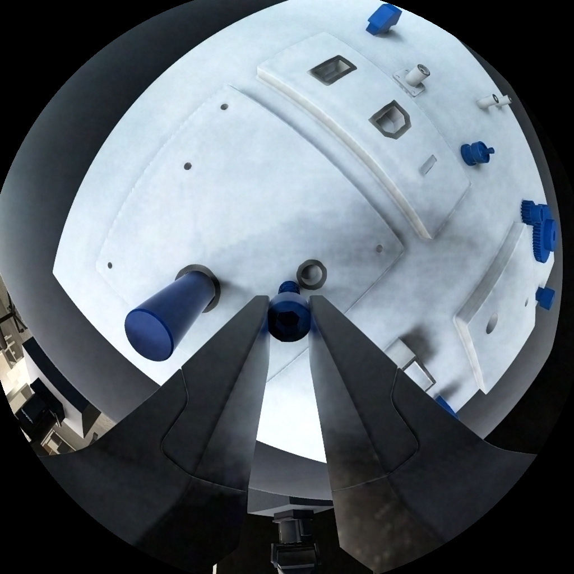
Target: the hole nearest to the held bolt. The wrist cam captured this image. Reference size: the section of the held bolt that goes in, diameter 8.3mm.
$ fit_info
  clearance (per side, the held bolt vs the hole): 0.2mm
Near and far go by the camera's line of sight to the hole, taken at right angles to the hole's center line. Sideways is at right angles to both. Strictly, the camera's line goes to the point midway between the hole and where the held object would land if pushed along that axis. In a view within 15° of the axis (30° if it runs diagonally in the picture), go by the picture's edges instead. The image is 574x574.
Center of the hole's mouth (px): (312, 275)
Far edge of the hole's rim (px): (316, 284)
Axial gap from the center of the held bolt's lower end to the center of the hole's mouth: 2.2 mm
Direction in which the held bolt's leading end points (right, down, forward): [0.01, -0.30, 0.95]
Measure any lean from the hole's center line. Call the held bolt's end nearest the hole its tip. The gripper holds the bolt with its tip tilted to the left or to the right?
The tip is tilted to the right.
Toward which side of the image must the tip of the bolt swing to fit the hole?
Left
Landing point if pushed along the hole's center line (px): (288, 288)
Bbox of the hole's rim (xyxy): [301, 264, 322, 285]
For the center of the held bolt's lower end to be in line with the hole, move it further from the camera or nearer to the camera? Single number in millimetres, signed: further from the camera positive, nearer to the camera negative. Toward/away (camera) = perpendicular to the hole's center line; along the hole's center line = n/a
-1.2
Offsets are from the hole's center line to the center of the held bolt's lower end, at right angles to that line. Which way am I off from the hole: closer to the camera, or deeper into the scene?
Deeper into the scene.
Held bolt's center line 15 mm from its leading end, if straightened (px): (292, 304)
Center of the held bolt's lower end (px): (289, 290)
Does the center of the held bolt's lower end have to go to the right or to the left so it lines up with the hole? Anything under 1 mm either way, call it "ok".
Right
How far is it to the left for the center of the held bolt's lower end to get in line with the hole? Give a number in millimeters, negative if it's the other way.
-10.9
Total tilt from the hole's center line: 4°
